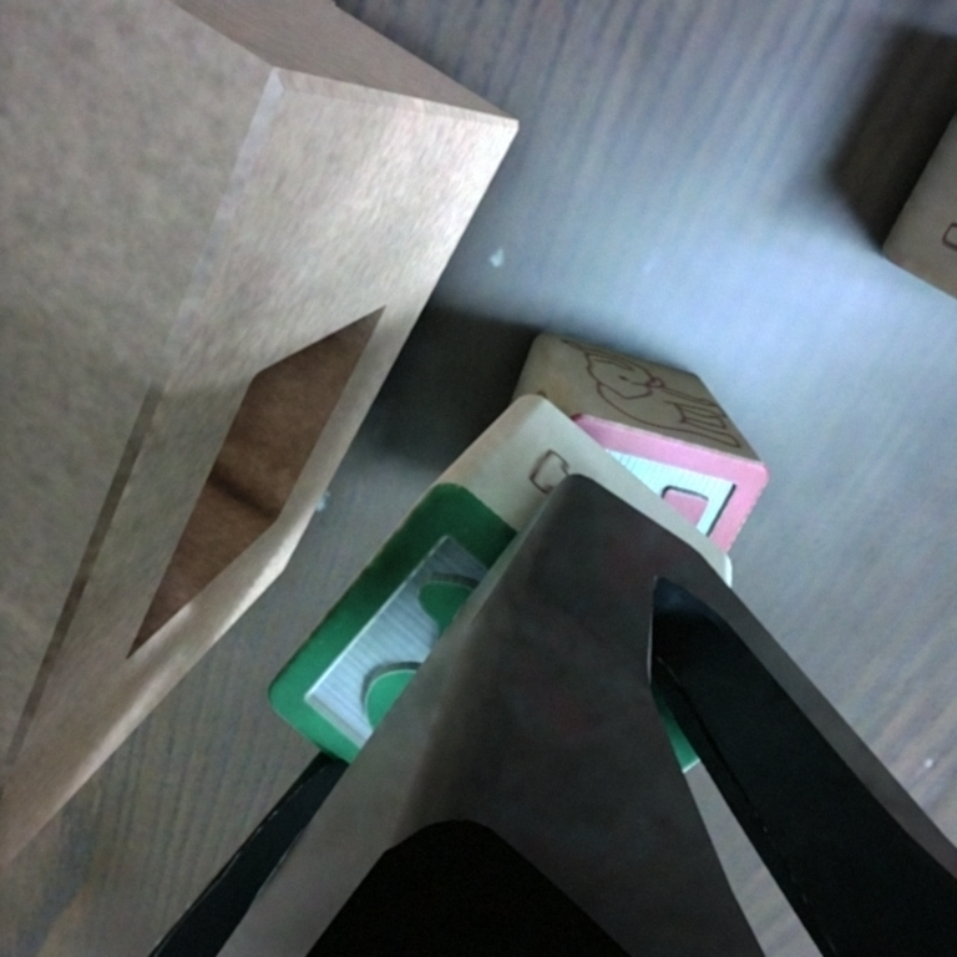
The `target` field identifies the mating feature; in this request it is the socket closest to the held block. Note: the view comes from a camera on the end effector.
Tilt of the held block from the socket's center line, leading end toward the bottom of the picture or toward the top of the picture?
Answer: up
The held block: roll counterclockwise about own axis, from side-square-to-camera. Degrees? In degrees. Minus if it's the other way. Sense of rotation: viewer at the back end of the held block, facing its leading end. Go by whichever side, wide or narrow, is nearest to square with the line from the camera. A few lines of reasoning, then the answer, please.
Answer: Across its leading end, its midline runs from [329, 618] to [492, 421]
Square to the camera, that would run from [305, 642] to [499, 416]
So it's rolled about 32° counterclockwise
Final answer: 32
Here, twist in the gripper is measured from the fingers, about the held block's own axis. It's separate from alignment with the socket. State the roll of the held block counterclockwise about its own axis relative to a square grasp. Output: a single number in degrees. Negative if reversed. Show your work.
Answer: Across its leading end, its midline runs from [329, 618] to [492, 421]
Square in the fingers, that would run from [328, 618] to [492, 421]
So it's rolled about 1° counterclockwise
Final answer: 1
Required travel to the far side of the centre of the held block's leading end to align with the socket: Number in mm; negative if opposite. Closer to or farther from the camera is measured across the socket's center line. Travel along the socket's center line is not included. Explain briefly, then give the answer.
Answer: Leading end at [404, 527], socket at [268, 466]
Gap along the axis ≈ 14.3 mm
Pushed straight in, it lands at [282, 451]
Its miss has a component of 3.9 px to the far side
Scale that way ≈ 2.14 px/mm
Offset = 3.9 / 2.14 = 1.8 mm
Final answer: -1.8
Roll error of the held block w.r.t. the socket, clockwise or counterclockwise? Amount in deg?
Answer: counterclockwise, 1°
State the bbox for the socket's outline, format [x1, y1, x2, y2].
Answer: [123, 303, 388, 663]
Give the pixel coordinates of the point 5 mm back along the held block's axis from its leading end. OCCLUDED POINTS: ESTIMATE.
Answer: [442, 560]
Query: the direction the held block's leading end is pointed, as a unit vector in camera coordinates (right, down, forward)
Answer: [-0.76, -0.65, 0.00]
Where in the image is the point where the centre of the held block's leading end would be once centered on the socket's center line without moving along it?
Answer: [393, 543]
